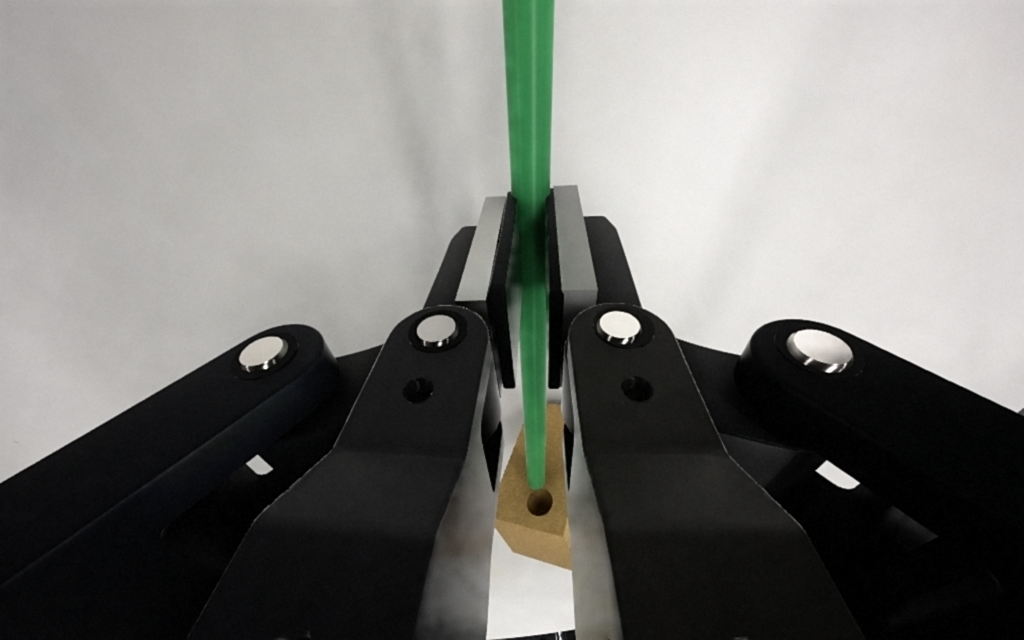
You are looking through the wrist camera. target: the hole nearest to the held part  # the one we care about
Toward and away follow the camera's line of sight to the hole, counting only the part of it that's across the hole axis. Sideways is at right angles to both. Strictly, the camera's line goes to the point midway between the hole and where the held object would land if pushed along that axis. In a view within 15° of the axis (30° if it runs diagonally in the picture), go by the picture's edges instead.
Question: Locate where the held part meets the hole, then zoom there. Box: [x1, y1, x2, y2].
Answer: [490, 430, 600, 540]
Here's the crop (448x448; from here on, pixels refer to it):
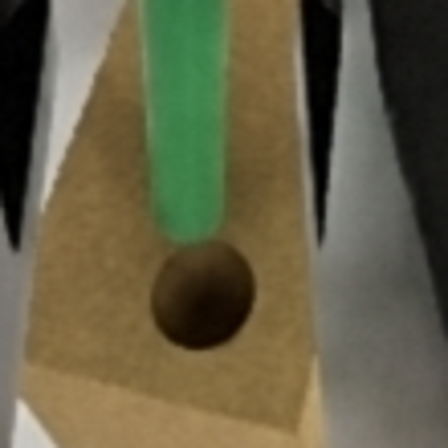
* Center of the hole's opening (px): x=202, y=294
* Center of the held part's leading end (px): x=187, y=206
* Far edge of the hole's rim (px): x=179, y=248
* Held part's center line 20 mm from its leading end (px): x=186, y=120
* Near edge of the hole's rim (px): x=227, y=342
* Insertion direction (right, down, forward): [0.31, 0.77, 0.56]
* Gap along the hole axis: 5 mm
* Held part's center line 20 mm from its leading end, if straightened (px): x=136, y=105
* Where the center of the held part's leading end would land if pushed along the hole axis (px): x=198, y=227
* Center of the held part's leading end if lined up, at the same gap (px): x=191, y=272
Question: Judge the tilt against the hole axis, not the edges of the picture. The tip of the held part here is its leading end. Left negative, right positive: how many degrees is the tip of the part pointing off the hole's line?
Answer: -11.1°
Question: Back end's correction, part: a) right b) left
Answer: b
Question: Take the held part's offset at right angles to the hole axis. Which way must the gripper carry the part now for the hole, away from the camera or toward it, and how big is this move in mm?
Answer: Toward the camera, 7 mm.
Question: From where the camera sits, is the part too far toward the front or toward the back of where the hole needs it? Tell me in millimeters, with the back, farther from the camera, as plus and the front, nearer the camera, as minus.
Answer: +7 mm
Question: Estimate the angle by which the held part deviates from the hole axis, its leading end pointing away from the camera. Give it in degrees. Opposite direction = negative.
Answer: 11.8
